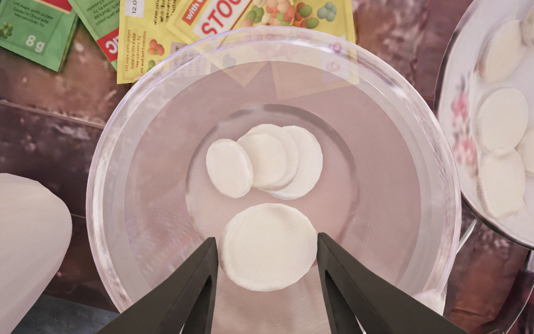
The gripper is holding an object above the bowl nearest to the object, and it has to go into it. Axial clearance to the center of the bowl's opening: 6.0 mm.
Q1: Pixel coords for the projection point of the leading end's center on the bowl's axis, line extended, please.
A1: (268, 228)

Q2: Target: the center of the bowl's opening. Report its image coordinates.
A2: (268, 223)

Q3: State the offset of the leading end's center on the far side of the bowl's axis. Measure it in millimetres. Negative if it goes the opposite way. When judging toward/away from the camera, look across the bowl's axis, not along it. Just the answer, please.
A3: +8

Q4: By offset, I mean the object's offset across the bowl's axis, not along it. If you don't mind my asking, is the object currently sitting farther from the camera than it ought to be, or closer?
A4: farther

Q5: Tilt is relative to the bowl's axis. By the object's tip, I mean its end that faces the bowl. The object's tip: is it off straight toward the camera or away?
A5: Away, by 5°.

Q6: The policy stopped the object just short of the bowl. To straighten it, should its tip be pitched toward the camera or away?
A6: Its tip should be pitched toward the camera.

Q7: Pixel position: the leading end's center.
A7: (267, 245)

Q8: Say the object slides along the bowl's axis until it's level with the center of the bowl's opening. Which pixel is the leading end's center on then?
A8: (268, 239)

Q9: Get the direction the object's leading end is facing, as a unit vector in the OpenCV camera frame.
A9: [0.01, -0.04, 1.00]

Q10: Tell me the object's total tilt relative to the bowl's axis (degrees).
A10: 5 degrees

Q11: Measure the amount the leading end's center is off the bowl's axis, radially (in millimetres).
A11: 8 mm
